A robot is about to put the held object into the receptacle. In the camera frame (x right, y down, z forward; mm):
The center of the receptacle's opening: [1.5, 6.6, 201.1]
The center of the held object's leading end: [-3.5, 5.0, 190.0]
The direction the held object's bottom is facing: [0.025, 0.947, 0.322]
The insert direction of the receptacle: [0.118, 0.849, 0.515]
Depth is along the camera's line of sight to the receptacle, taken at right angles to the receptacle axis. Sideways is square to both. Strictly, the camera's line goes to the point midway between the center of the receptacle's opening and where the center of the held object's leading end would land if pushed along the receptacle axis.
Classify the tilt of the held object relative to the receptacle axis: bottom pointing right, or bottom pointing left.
left
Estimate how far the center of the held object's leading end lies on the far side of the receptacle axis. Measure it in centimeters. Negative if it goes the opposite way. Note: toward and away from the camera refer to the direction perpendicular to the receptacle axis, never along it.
-0.83
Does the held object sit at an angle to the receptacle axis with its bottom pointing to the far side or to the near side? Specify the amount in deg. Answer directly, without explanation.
near side, 12.0°
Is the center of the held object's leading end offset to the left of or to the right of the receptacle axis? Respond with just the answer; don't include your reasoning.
left
